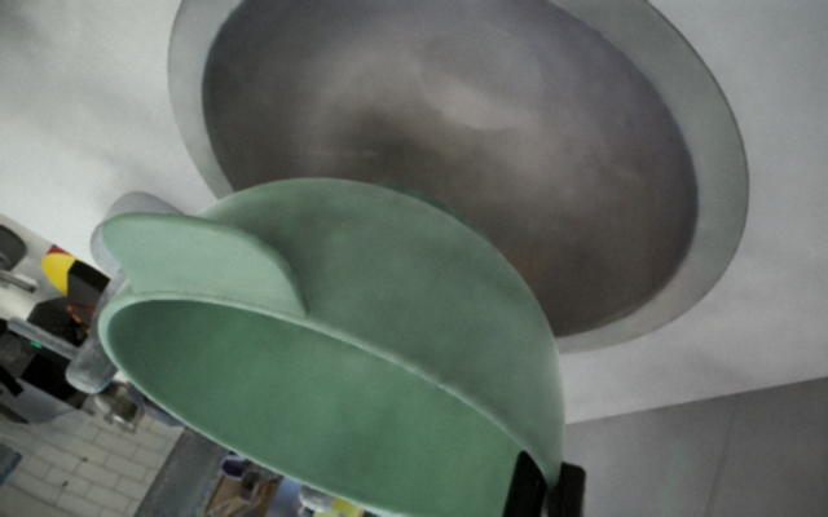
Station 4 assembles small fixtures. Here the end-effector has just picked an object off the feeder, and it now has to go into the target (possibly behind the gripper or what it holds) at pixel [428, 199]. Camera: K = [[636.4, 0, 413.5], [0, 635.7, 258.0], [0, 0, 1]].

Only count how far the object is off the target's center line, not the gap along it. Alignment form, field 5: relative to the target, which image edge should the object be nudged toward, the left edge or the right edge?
Right edge

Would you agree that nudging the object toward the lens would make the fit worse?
No

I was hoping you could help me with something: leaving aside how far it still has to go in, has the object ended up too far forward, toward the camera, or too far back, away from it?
back

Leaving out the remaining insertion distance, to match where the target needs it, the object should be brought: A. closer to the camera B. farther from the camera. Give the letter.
A
